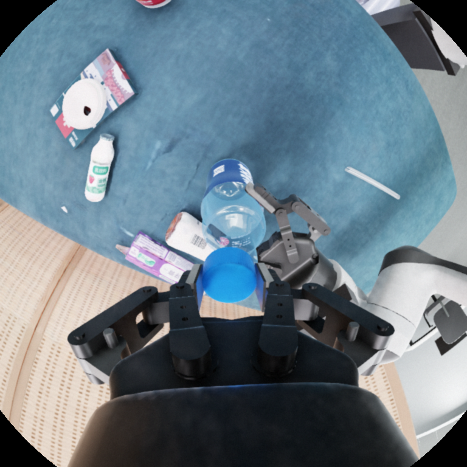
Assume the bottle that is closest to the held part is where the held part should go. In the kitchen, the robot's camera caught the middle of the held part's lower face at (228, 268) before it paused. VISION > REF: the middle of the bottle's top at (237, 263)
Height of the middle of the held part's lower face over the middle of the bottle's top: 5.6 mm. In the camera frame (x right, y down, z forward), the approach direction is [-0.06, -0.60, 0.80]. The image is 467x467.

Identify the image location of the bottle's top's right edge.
(258, 261)
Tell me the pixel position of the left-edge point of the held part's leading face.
(203, 269)
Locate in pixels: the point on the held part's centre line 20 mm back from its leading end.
(229, 285)
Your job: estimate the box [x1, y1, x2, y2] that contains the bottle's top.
[217, 247, 257, 276]
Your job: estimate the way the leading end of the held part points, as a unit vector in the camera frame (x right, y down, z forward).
[-0.04, -0.47, 0.88]
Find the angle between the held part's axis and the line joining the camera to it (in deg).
38°
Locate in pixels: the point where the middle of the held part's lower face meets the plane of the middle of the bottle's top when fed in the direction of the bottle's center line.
(228, 263)
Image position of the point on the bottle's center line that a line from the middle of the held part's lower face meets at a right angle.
(238, 268)
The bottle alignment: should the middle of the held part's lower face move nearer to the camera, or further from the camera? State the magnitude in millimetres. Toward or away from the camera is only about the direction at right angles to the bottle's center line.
further, 1 mm
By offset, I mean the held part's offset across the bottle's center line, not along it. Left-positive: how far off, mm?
7 mm
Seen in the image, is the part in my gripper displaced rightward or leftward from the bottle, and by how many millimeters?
Leftward, 7 mm
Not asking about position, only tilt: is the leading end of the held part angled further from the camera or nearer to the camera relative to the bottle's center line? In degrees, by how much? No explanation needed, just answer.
further, 9°
